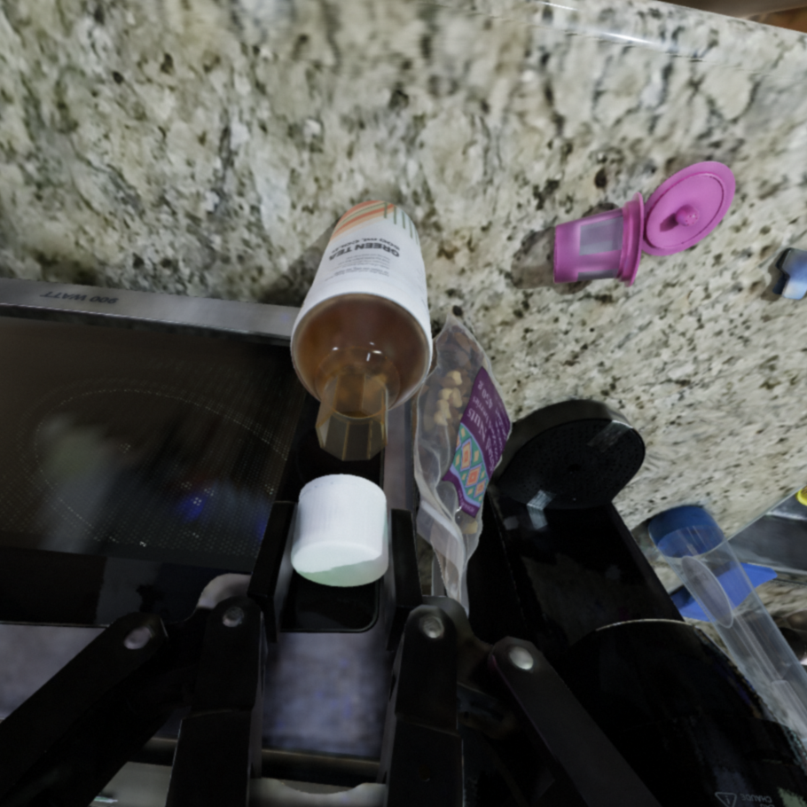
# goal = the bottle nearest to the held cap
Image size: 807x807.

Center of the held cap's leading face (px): (342, 501)
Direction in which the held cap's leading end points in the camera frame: [0.05, -0.75, 0.66]
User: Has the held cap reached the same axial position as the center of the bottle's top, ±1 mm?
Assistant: No
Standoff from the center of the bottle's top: 16.4 mm
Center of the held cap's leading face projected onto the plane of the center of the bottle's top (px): (346, 467)
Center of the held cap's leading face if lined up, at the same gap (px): (347, 469)
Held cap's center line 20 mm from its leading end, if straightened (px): (336, 551)
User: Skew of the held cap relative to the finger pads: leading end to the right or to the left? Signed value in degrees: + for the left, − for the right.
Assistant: -0.1
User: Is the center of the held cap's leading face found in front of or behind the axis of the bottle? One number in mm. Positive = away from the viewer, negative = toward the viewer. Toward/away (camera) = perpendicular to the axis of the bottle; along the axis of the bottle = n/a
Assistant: 15.8
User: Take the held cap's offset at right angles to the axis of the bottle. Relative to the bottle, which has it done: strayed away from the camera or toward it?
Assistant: away
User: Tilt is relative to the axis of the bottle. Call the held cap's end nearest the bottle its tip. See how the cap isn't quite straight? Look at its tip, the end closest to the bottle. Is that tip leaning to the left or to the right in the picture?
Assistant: Left
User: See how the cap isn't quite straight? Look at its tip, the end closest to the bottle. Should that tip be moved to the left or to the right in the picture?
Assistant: Right
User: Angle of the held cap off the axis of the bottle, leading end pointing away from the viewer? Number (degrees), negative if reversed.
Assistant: -4.8
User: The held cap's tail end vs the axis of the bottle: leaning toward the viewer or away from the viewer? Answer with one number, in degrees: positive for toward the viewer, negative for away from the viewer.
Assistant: -4.8
